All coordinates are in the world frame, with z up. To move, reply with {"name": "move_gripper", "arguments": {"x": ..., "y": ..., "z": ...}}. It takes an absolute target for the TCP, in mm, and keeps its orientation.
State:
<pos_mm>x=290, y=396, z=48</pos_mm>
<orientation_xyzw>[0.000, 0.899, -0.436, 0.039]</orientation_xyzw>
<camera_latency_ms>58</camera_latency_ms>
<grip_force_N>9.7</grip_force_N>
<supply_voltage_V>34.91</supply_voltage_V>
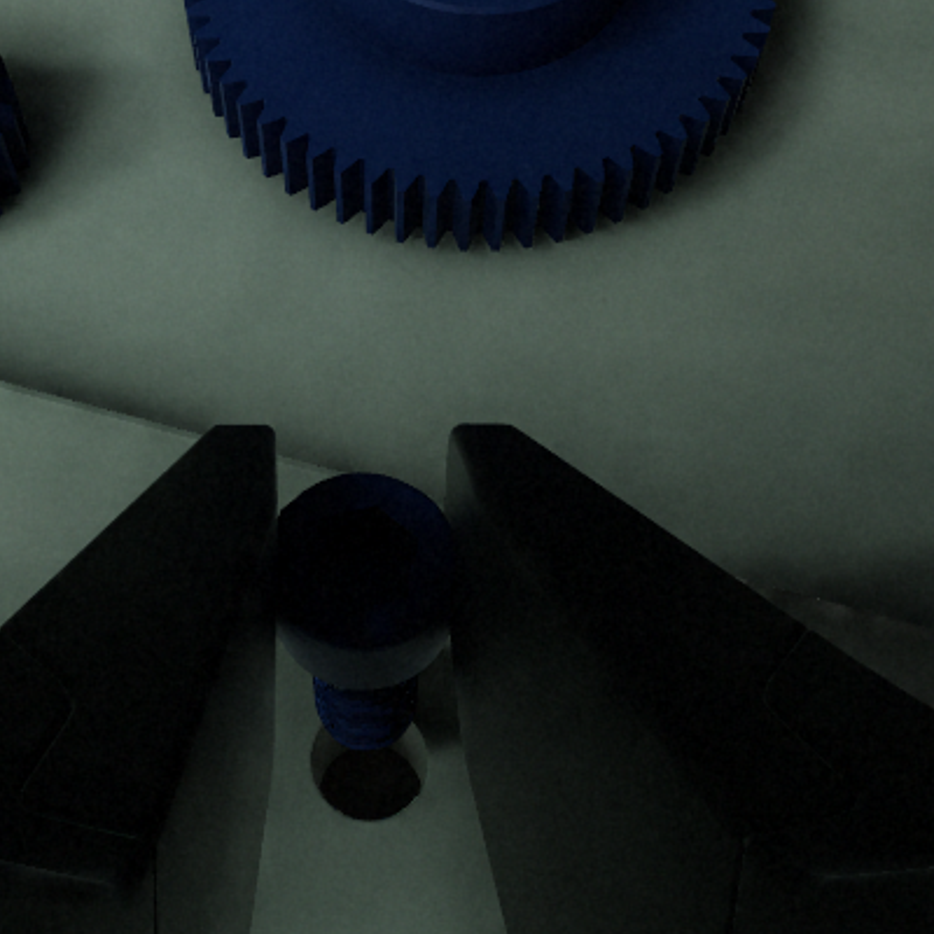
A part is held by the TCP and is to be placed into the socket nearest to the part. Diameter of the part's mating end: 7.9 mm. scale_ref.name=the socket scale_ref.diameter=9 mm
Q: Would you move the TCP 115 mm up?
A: {"name": "move_gripper", "arguments": {"x": 290, "y": 396, "z": 163}}
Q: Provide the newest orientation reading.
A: [0.000, 0.899, -0.436, 0.039]
